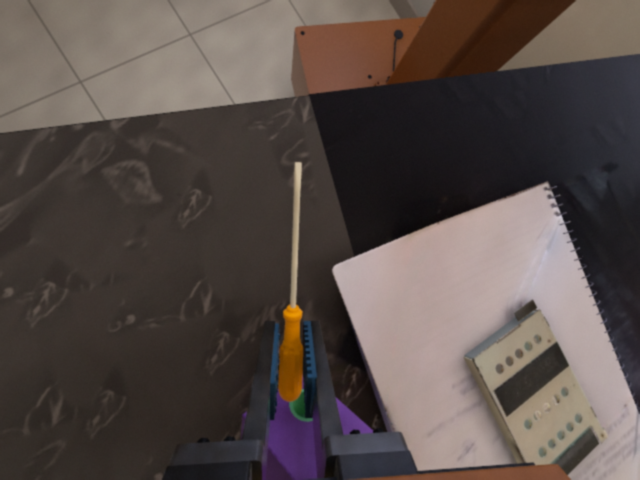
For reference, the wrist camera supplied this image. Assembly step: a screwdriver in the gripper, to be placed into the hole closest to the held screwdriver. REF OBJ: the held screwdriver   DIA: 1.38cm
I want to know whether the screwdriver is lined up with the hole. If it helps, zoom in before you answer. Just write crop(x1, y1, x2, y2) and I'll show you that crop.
crop(210, 290, 360, 440)
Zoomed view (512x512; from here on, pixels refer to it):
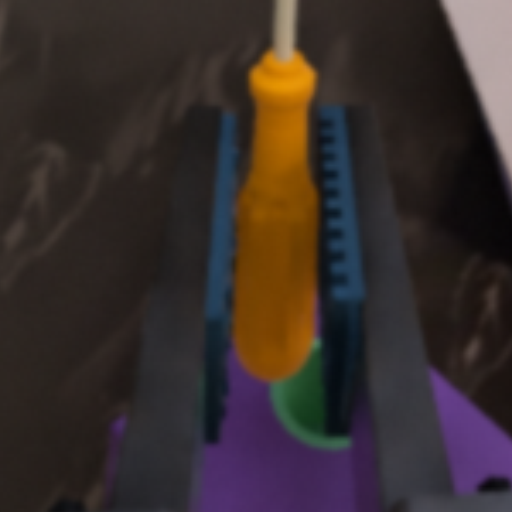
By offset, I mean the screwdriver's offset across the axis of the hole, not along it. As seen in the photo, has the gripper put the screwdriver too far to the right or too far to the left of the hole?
It has put it too far to the left.
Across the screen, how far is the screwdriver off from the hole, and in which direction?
11 mm to the left
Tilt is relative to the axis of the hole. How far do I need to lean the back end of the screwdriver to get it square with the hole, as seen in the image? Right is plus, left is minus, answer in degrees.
6°
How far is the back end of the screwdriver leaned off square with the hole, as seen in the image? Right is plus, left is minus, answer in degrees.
-6°
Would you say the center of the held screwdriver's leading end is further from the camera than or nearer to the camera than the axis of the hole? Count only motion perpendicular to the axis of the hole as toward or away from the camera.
Nearer
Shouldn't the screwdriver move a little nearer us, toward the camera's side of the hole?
No
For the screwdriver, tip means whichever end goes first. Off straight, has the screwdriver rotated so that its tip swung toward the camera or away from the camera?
Toward the camera
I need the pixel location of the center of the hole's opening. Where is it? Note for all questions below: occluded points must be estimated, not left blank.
x=329, y=390
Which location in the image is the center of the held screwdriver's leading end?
x=273, y=362
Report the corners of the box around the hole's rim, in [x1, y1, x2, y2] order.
[281, 348, 377, 437]
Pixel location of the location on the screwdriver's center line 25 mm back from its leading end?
x=277, y=240
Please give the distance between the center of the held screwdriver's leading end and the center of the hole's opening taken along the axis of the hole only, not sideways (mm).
12
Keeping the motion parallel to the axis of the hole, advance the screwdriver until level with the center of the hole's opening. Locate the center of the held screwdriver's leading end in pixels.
x=266, y=408
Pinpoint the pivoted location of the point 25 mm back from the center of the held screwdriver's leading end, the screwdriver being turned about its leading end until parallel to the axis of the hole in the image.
x=289, y=253
